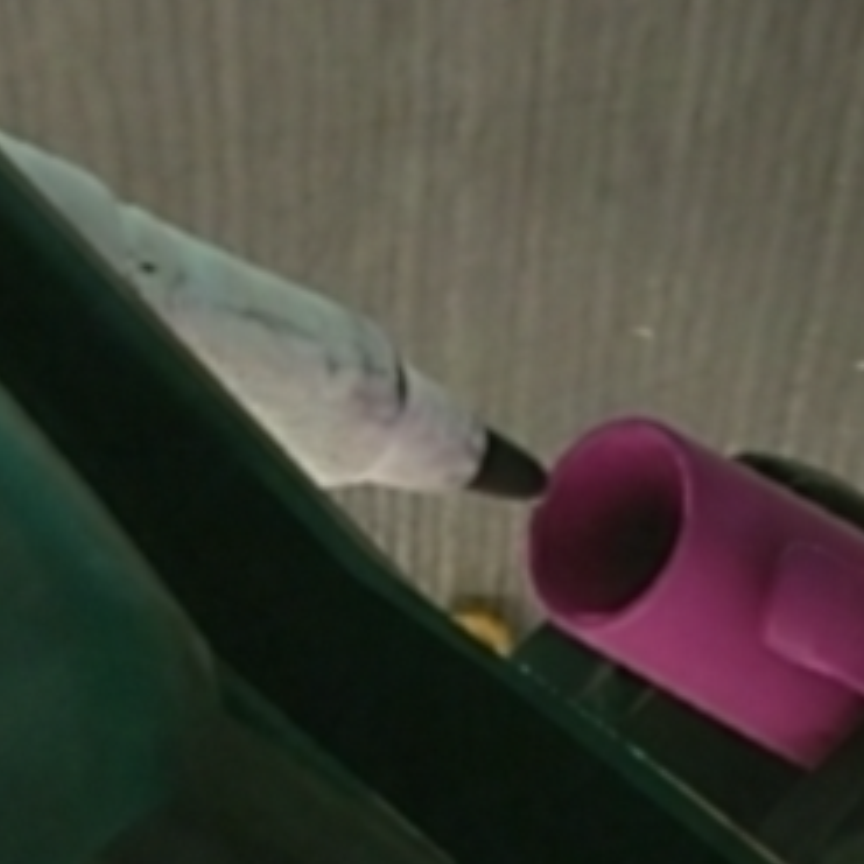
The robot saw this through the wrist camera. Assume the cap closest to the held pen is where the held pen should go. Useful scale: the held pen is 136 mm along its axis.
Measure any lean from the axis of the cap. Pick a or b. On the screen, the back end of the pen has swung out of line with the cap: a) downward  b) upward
a
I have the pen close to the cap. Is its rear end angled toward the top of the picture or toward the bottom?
Bottom
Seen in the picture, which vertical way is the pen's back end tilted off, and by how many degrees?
Down, 4.5°
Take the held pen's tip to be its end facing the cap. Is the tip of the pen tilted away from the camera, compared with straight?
Yes
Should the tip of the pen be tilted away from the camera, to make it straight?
No
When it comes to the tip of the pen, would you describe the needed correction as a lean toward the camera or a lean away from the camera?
Toward
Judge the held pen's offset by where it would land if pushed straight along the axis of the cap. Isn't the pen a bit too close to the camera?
No
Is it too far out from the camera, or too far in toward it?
Too far out from the camera, 3.6 mm.
